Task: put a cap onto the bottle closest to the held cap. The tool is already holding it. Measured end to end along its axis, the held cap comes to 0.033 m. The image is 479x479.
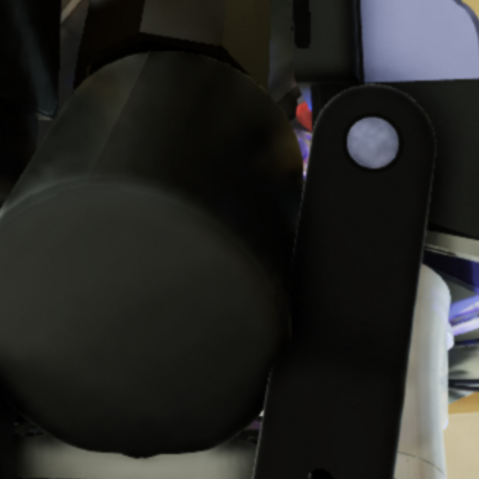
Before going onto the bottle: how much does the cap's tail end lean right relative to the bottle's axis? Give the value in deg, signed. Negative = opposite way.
-6
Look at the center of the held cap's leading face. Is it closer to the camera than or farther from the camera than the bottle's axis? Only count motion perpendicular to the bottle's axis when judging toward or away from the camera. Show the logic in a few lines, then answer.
Leading end at (177, 163), bottle at (166, 102)
Gap along the axis ≈ 7.6 mm
Pushed straight on, it lands at (182, 115)
Its miss has a component of 10.7 px farther from the camera
Scale that way ≈ 5.11 px/mm
Offset = 10.7 / 5.11 = 2.1 mm
=> Farther
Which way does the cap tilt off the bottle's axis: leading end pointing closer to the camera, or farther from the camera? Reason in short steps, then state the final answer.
If it were straight, the cap would be seen about 53° from end-on
It's seen about 30° from end-on
Its tail end leans 53 - 30 = 23° closer to the camera, so its leading end points farther from the camera
=> Farther
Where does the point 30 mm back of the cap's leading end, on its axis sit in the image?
(126, 316)
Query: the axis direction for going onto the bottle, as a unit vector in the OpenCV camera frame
[0.10, -0.68, 0.73]
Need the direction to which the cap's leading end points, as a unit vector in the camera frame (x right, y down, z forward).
[0.16, -0.32, 0.93]
